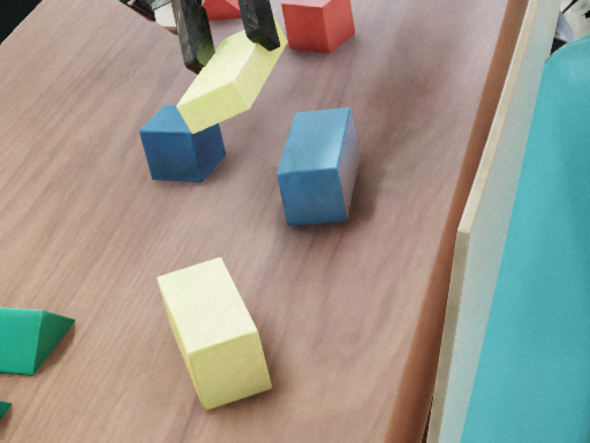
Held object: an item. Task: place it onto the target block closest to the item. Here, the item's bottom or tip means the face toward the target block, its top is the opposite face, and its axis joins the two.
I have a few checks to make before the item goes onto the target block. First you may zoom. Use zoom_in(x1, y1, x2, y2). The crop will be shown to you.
zoom_in(100, 0, 390, 290)
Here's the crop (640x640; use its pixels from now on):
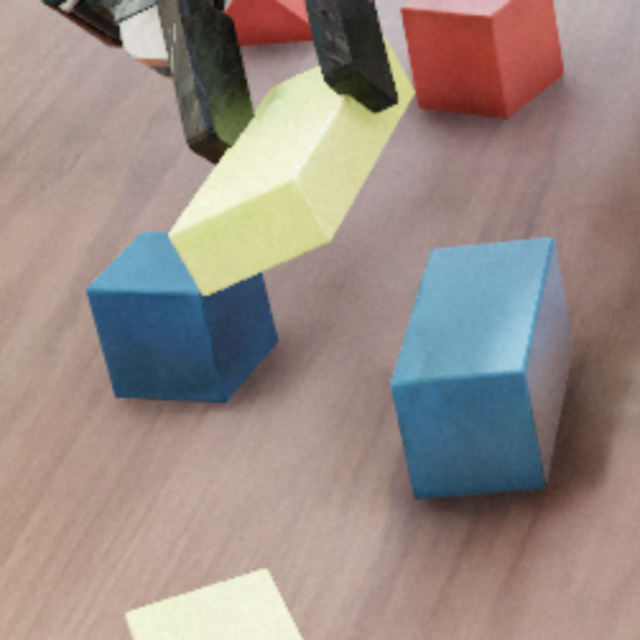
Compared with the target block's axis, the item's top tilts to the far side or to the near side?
far side
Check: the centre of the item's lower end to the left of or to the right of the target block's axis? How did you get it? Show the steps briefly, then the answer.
Bottom at [315, 190], target block at [474, 306]
Gap along the axis ≈ 35.6 mm
Pushed straight on, it lands at [349, 339]
Its miss has a component of 129.2 px left
Scale that way ≈ 4.7 px/mm
Offset = 129.2 / 4.7 = 27.5 mm
Answer: left
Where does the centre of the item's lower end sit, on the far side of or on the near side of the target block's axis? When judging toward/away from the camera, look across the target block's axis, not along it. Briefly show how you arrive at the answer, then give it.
Bottom at [315, 190], target block at [474, 306]
Gap along the axis ≈ 35.6 mm
Pushed straight on, it lands at [349, 339]
Its miss has a component of 6.3 px to the near side
Scale that way ≈ 2.16 px/mm
Offset = 6.3 / 2.16 = 2.9 mm
Answer: near side
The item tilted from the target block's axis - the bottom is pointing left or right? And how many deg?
right, 16 deg
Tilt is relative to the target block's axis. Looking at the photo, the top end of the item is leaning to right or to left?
left
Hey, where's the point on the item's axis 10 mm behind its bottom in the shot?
[292, 148]
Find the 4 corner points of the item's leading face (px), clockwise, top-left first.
[301, 145], [416, 92], [332, 242], [202, 298]
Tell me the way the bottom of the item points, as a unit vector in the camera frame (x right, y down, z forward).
[0.46, 0.83, 0.32]
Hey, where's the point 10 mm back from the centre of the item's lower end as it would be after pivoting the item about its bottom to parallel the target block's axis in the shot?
[305, 146]
